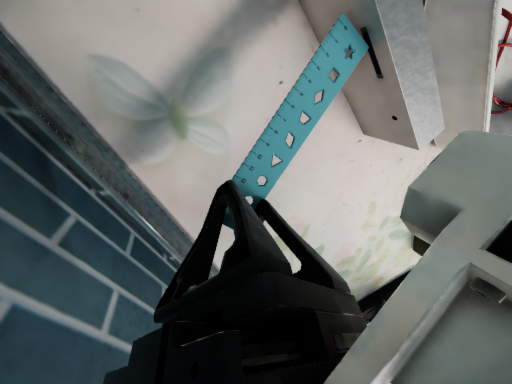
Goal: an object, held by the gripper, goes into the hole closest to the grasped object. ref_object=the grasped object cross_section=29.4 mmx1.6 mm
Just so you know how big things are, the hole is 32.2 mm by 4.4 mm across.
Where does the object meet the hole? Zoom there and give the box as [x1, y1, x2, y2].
[170, 0, 420, 250]
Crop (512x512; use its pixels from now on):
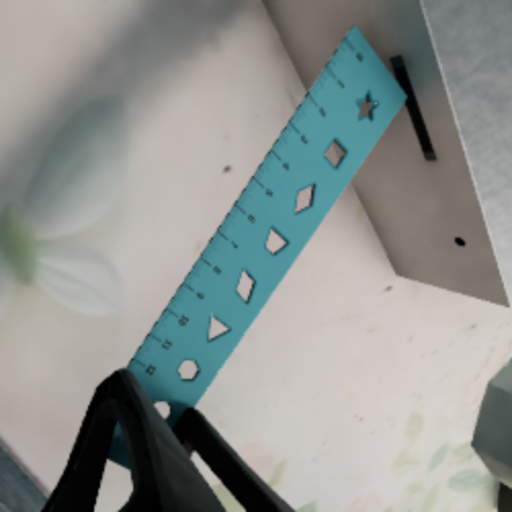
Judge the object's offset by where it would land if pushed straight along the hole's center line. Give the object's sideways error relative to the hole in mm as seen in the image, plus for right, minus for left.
-20 mm
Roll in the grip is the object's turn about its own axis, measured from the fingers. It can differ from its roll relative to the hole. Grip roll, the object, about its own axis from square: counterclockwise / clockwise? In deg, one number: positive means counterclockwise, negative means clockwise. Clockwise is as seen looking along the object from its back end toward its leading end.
+14.3
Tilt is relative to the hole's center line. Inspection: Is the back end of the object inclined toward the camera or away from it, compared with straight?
The back end is inclined 3.7° toward the camera.
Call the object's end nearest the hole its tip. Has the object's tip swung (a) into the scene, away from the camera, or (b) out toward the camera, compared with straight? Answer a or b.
a
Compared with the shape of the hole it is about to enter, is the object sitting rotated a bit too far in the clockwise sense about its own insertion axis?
No
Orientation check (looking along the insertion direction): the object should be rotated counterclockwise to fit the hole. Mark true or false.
False
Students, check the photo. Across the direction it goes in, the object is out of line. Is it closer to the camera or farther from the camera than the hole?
Closer
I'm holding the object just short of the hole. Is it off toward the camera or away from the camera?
It's off toward the camera.
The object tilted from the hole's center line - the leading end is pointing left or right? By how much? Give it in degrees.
10.9° left
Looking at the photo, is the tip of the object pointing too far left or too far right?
It's pointing too far left.
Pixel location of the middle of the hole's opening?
(414, 112)
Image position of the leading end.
(380, 62)
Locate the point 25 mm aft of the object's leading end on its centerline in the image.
(335, 129)
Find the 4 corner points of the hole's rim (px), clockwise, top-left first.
(393, 68), (403, 65), (433, 152), (423, 152)
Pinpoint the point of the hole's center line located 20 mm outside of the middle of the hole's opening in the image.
(370, 156)
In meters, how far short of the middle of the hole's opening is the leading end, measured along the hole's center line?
0.003 m
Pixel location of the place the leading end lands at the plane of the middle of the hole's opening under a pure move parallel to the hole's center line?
(388, 54)
